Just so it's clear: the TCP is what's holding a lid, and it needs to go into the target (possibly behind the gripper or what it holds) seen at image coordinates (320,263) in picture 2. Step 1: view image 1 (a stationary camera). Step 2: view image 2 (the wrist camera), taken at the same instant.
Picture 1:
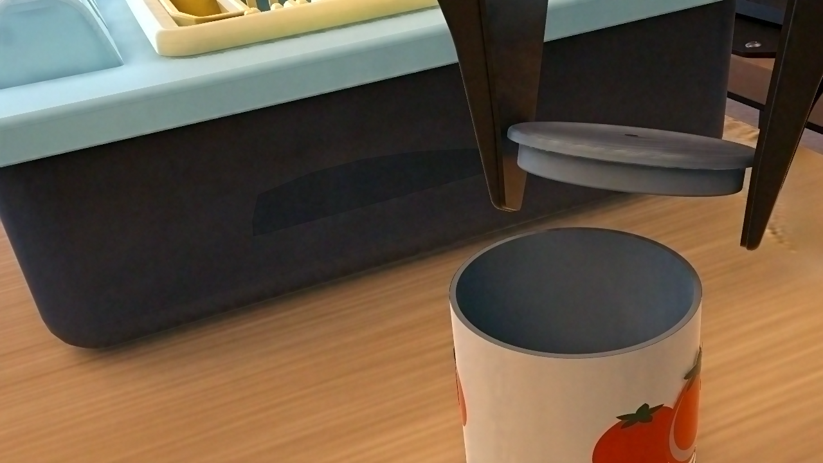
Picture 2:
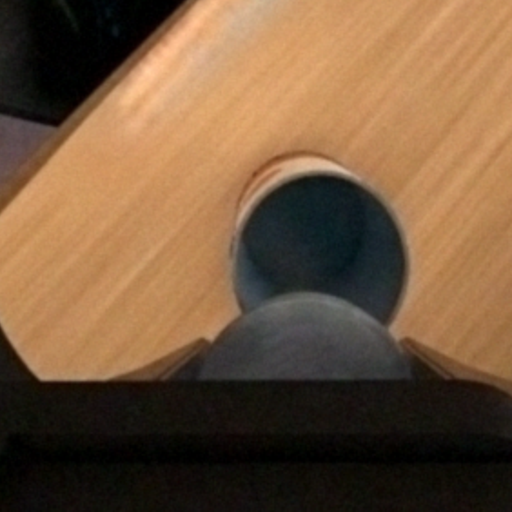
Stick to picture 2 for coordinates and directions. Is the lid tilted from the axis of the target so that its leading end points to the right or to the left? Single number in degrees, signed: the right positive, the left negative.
+8
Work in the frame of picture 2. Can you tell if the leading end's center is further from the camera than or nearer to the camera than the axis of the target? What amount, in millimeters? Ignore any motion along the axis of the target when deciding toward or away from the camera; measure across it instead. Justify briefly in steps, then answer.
Picture 2: leading end at (304, 379), target at (320, 263)
Picture 1: leading end at (626, 175), target at (572, 284)
Let g be the gap along the axis, d the offset away from picture 2's camera, and s the offset to the right in picture 2
s ≈ -10.7 mm
In picture 2 it looks 19.4 mm out along the axis: 0.25 g + 0.96 d + 0.13 s = 19.4
In picture 1 it looks 20.4 mm out along the axis: 0.85 g + 0.52 d = 20.4
Solving: g = 12.8 mm, d = 18.3 mm
=> 18.3 mm further
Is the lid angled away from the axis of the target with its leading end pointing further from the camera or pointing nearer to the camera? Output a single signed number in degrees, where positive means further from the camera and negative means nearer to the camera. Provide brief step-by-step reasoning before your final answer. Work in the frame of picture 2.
Leading end at (304, 379)
10 mm back along its center line: (305, 417)
If it were straight, that would be at (308, 402)
The difference has a component of 15.0 px further from the camera
At about 5.49 px/mm, that's 15.0 / 5.49 = 2.7 mm
Its rear end leans asin(2.7 / 10) = 16° that way, so its leading end points nearer to the camera
=> -16
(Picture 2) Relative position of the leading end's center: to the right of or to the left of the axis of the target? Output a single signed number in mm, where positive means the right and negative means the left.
-10.7
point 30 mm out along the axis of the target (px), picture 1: (567, 128)
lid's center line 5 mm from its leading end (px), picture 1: (630, 148)
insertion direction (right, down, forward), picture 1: [0.11, 0.88, 0.46]
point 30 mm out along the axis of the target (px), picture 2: (337, 302)
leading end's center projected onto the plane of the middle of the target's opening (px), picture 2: (300, 355)
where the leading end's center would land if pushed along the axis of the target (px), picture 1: (626, 234)
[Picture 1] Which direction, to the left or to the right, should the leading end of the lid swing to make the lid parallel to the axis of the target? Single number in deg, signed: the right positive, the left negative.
+8
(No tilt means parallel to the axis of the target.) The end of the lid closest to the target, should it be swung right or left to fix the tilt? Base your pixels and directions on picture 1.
It should be swung right.
